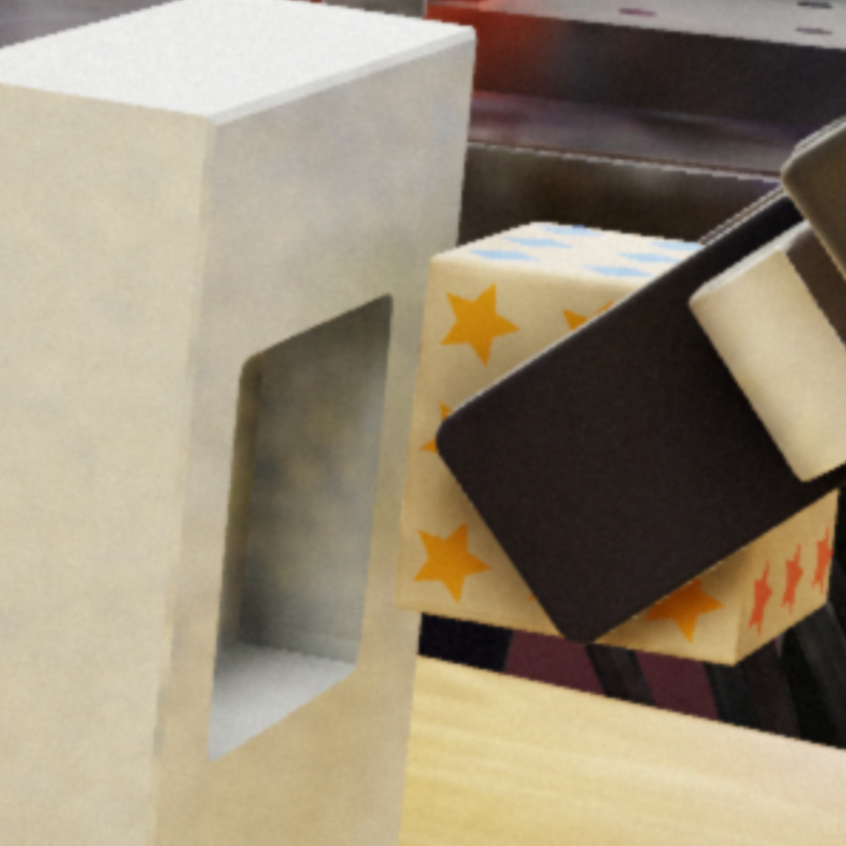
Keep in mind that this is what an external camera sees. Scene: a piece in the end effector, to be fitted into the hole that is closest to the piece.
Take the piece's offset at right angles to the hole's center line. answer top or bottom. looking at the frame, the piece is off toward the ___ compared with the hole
top

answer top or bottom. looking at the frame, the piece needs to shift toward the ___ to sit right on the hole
bottom

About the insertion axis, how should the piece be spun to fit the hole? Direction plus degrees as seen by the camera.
CCW 3°

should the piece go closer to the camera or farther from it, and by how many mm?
closer to the camera, 15.7 mm

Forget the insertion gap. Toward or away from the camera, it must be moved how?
Toward the camera

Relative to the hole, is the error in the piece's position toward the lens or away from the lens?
Away from the lens
